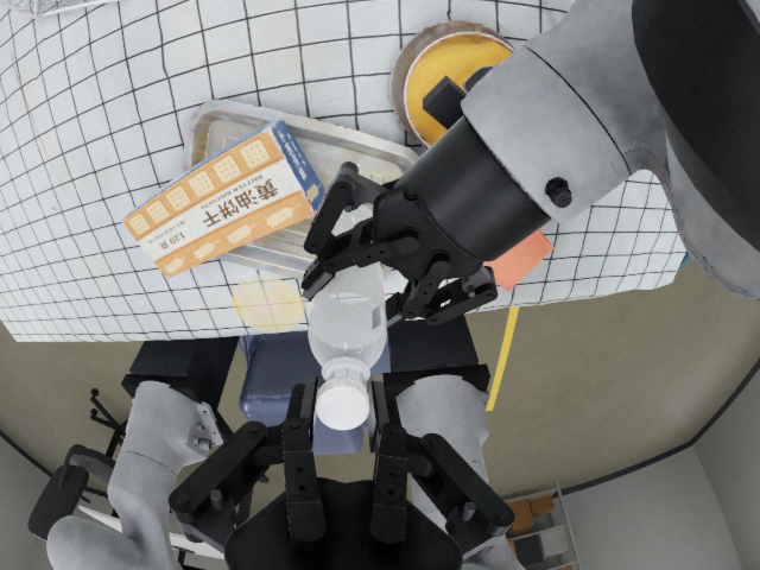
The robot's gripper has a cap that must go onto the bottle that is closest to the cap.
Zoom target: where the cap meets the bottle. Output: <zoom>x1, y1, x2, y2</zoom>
<zoom>290, 320, 410, 440</zoom>
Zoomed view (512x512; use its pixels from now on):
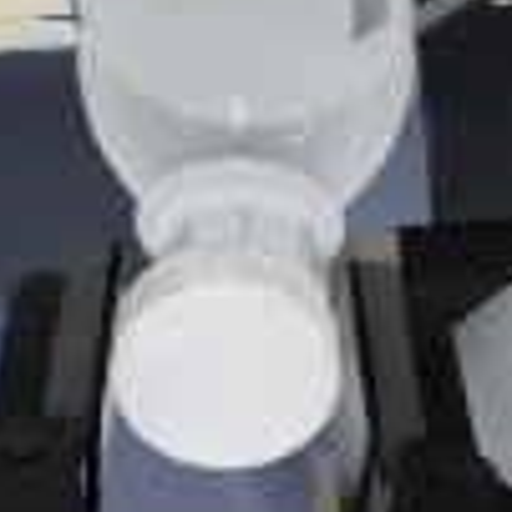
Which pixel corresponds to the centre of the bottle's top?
x=243, y=295
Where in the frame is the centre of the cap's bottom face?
x=225, y=334
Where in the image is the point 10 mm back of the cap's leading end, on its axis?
x=225, y=375
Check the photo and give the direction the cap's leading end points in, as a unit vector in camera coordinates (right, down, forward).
[-0.09, -0.24, 0.97]
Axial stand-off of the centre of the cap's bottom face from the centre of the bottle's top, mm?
12 mm
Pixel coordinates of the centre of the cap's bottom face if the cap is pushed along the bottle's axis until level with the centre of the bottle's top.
x=228, y=265
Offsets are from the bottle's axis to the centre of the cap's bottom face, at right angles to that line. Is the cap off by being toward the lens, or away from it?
Toward the lens, 7 mm.
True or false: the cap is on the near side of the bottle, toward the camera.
True
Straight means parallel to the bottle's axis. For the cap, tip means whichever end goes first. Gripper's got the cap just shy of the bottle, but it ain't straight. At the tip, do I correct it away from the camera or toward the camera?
Toward
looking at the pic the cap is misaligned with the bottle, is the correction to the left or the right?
to the right
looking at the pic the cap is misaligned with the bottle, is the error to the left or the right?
to the left
